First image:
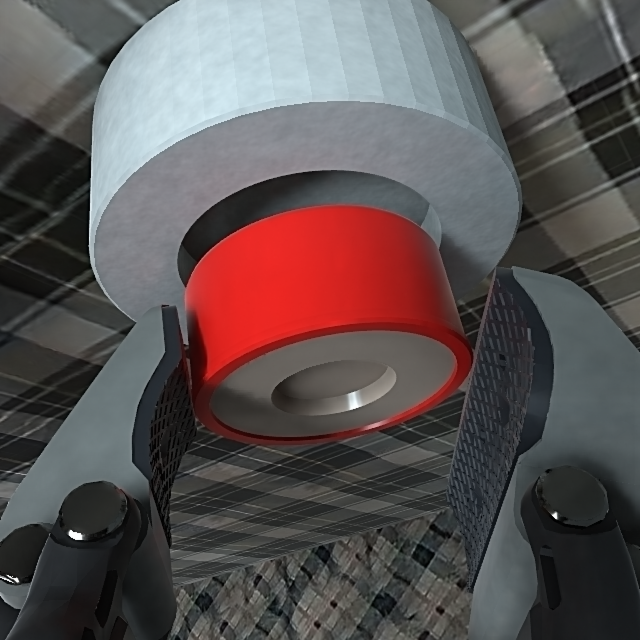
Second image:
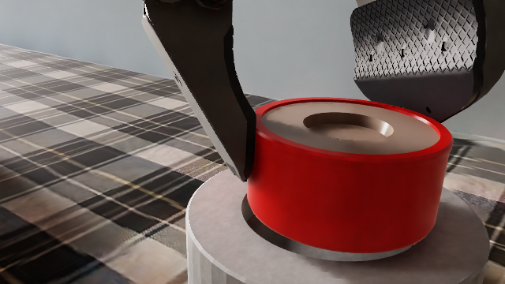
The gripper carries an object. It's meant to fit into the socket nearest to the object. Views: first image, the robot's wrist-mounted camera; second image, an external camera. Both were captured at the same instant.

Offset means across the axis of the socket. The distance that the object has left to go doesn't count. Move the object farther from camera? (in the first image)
No
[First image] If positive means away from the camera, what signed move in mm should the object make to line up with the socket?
-3.9 mm
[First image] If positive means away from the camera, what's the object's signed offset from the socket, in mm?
+3.9 mm
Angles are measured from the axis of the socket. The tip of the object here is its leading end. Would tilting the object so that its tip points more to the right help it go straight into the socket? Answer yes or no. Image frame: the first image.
yes
